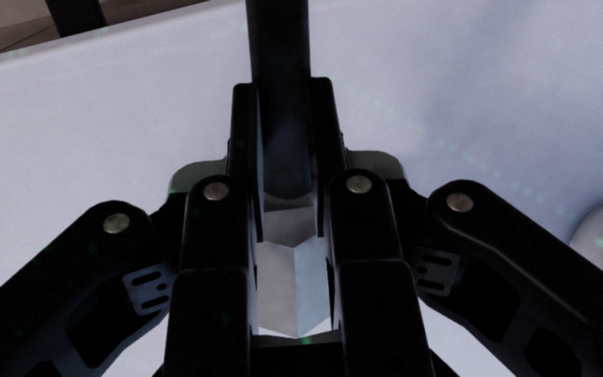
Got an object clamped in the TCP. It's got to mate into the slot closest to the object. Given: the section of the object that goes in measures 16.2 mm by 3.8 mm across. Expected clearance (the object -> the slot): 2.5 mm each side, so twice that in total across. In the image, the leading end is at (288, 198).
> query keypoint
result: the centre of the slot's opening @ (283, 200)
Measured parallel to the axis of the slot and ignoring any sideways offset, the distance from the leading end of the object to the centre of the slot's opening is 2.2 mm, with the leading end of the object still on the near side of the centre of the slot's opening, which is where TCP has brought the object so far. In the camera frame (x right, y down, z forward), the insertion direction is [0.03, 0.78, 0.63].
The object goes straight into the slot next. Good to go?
Not yet. Turn the object 11 degrees anticlockwise, as seen from its tail end. Then push it straight in.
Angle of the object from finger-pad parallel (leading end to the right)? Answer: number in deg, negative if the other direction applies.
0
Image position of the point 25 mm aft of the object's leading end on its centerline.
(284, 128)
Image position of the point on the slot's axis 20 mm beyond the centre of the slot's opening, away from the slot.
(279, 146)
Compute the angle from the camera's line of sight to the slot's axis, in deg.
50
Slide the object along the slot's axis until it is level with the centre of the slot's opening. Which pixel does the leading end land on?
(288, 203)
